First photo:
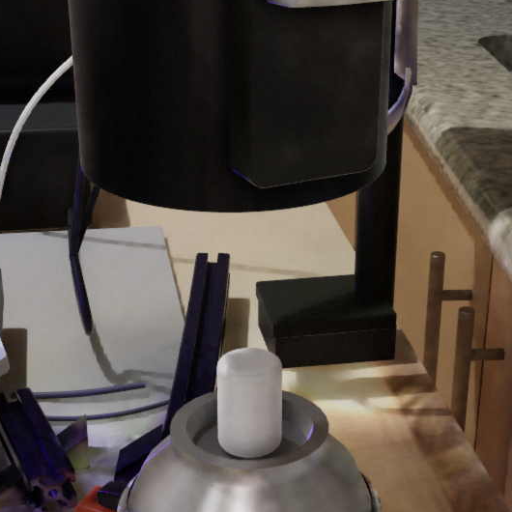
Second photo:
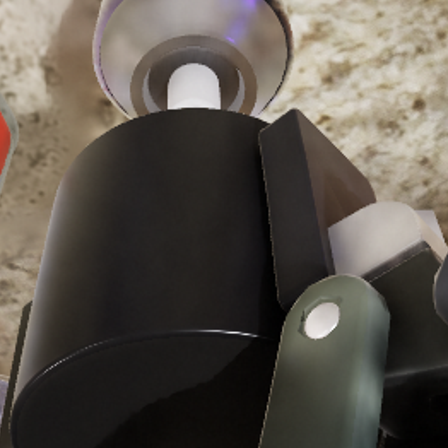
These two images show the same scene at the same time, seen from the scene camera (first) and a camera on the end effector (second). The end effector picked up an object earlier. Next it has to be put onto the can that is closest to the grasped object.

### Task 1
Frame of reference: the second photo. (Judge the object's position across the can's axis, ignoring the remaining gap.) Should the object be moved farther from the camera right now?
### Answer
Yes
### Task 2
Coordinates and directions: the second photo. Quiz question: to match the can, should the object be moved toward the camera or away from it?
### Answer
Away from it
